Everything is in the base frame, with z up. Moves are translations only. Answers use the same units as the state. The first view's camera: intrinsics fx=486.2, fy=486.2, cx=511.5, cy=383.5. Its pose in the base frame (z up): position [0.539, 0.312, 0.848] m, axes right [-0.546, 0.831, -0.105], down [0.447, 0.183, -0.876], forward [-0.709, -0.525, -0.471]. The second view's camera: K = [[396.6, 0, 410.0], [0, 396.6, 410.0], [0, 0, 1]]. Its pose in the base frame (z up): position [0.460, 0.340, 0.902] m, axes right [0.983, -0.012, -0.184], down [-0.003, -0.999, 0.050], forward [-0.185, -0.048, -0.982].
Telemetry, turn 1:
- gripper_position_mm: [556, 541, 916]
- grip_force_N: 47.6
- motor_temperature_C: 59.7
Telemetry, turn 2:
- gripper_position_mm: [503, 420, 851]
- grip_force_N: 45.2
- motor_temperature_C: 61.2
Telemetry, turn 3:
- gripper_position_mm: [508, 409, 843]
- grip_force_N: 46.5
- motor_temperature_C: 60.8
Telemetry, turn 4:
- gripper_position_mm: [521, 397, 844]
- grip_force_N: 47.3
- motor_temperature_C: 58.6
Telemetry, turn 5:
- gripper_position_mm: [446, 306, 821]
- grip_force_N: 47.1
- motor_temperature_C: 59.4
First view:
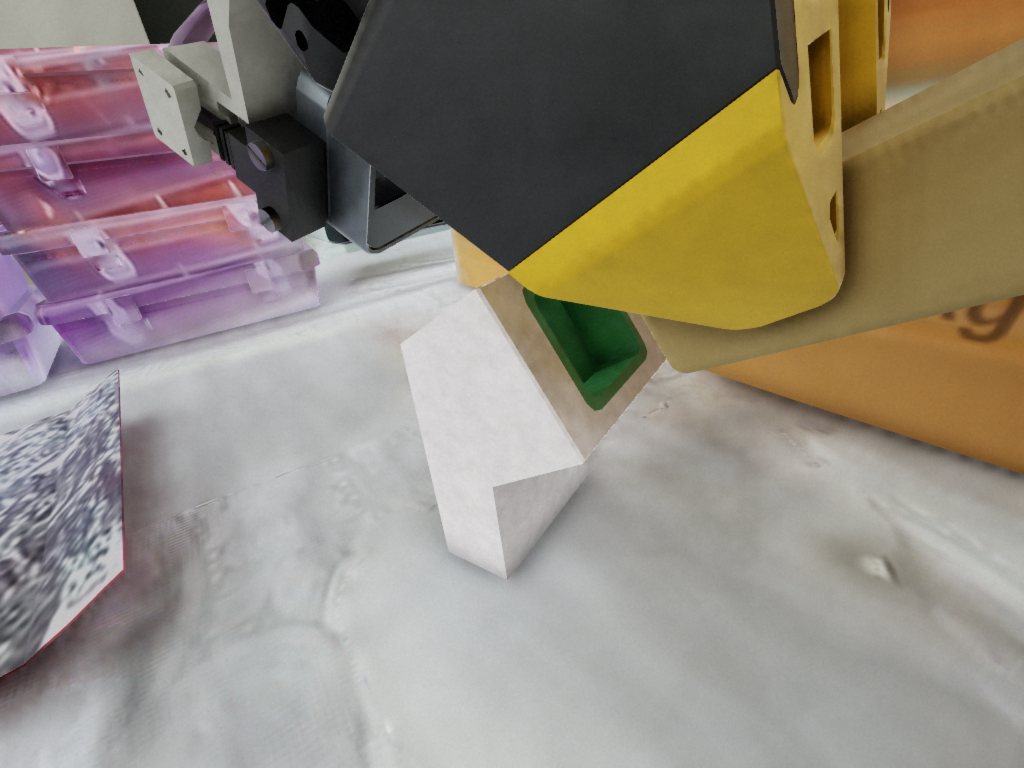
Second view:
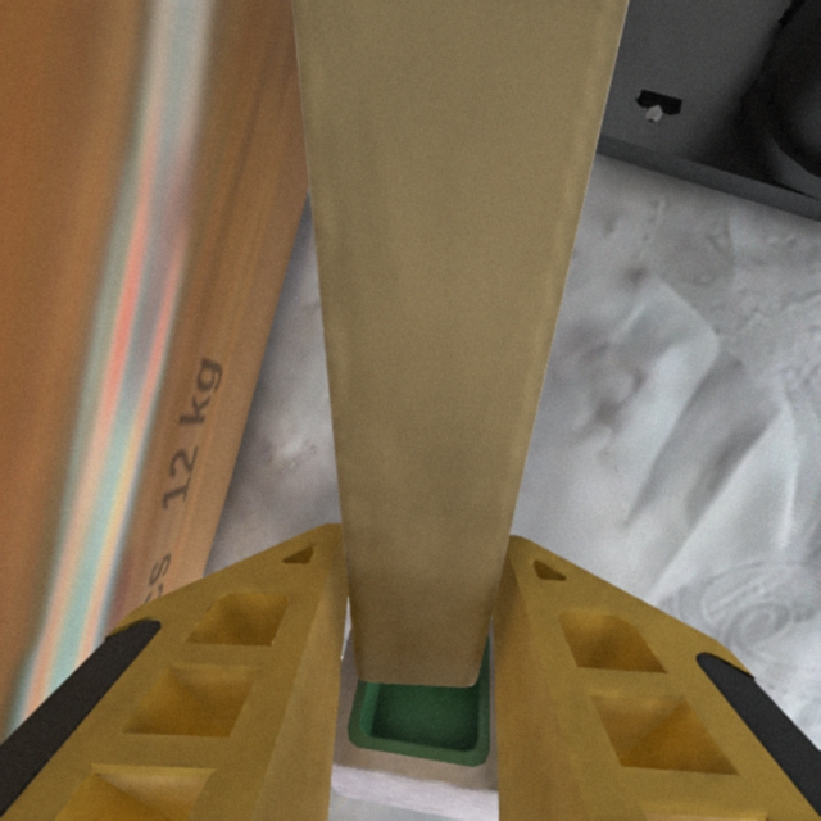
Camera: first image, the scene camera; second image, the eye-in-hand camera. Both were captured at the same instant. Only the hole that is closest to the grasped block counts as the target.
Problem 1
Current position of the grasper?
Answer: [446, 306, 821]

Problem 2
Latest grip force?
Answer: 47.1 N

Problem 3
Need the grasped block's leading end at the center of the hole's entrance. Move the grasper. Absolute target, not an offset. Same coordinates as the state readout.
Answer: [446, 289, 813]
